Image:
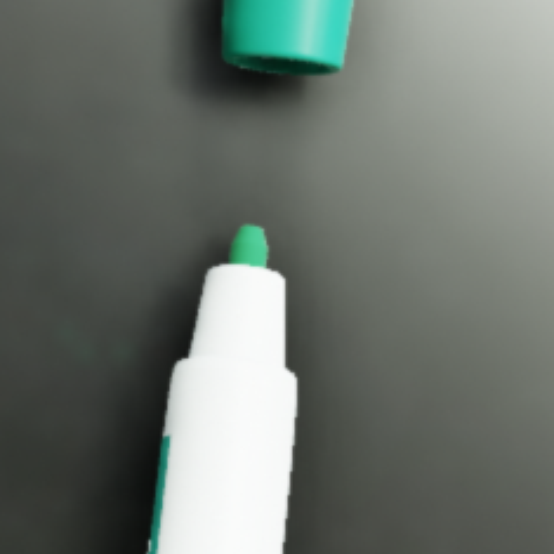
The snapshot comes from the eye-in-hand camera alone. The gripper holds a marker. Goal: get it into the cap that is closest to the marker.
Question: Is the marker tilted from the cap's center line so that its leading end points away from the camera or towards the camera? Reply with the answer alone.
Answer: away
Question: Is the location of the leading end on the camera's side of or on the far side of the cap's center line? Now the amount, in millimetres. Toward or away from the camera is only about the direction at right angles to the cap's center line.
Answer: Hard to tell from this view: somewhere between 4 mm to the camera's side and 6 mm to the far side. A closer look or another angle would help.
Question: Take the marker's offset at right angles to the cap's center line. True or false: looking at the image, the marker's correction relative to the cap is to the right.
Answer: True
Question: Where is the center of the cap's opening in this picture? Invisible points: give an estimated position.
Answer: (281, 65)
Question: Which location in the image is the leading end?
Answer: (251, 227)
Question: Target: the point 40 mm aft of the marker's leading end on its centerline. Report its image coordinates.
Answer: (220, 508)
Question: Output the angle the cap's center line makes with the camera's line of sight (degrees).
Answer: 82.0 deg
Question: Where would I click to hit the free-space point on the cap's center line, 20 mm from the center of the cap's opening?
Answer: (264, 209)
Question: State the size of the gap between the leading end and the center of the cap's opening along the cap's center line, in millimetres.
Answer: 23 mm
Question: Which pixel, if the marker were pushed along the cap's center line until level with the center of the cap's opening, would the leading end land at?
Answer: (270, 67)
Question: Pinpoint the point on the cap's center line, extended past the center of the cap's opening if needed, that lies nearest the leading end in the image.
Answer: (262, 228)
